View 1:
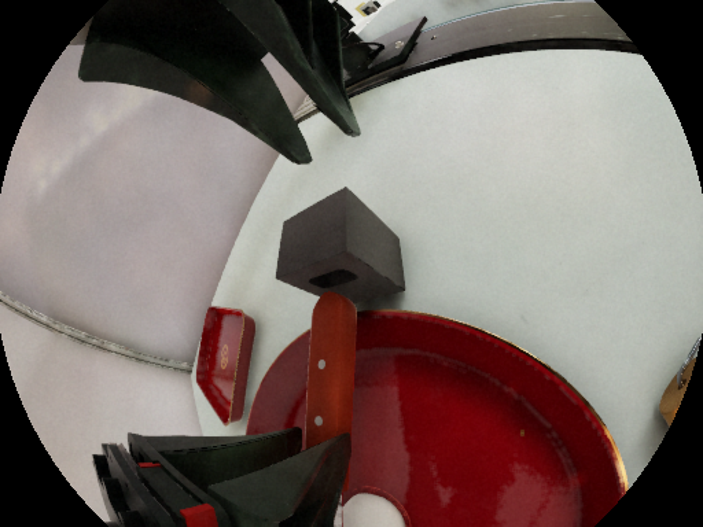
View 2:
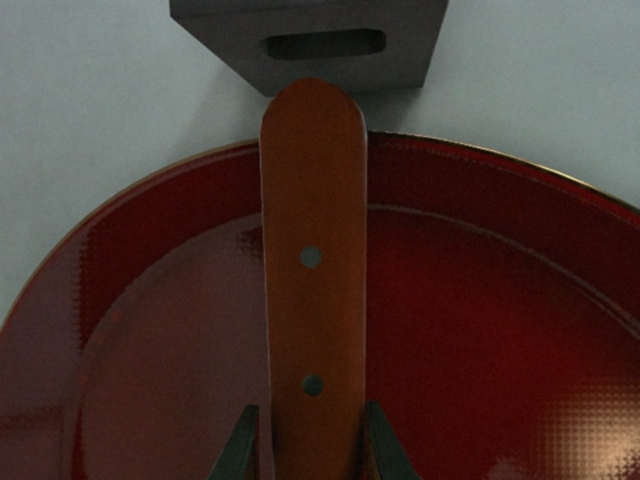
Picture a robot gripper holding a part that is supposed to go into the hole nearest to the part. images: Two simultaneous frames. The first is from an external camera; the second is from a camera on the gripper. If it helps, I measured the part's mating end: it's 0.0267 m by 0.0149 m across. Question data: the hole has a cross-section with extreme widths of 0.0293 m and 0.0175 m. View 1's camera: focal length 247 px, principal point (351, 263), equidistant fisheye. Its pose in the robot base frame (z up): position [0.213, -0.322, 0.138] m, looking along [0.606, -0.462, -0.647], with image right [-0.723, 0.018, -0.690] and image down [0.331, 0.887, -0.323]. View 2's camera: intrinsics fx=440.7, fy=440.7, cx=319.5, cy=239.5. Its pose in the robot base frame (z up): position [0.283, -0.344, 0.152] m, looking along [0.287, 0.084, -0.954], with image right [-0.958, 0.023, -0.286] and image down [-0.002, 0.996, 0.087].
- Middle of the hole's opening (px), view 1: (332, 279)
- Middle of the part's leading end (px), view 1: (335, 296)
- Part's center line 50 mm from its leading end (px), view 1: (330, 379)
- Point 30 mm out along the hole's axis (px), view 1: (332, 329)
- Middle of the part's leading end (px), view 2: (313, 87)
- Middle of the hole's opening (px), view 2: (323, 46)
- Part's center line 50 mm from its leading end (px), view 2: (316, 284)
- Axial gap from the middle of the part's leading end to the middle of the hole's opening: 8 mm
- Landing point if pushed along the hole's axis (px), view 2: (312, 57)
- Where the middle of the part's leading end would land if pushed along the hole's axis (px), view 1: (335, 284)
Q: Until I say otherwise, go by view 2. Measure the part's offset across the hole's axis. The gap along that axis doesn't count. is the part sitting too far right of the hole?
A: no
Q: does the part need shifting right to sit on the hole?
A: yes
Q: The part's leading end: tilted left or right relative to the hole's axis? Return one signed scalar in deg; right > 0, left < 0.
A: 0
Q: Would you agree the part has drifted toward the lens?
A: No
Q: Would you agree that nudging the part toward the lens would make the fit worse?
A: No
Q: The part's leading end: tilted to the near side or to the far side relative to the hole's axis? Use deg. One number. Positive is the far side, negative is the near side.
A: 5
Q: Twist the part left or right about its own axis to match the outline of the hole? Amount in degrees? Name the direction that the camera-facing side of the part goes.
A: 0°
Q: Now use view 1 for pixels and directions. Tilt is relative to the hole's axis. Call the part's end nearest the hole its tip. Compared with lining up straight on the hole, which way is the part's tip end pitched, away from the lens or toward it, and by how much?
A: Away from the lens, 4°
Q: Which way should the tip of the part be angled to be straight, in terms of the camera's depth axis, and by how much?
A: Toward the camera, 4°
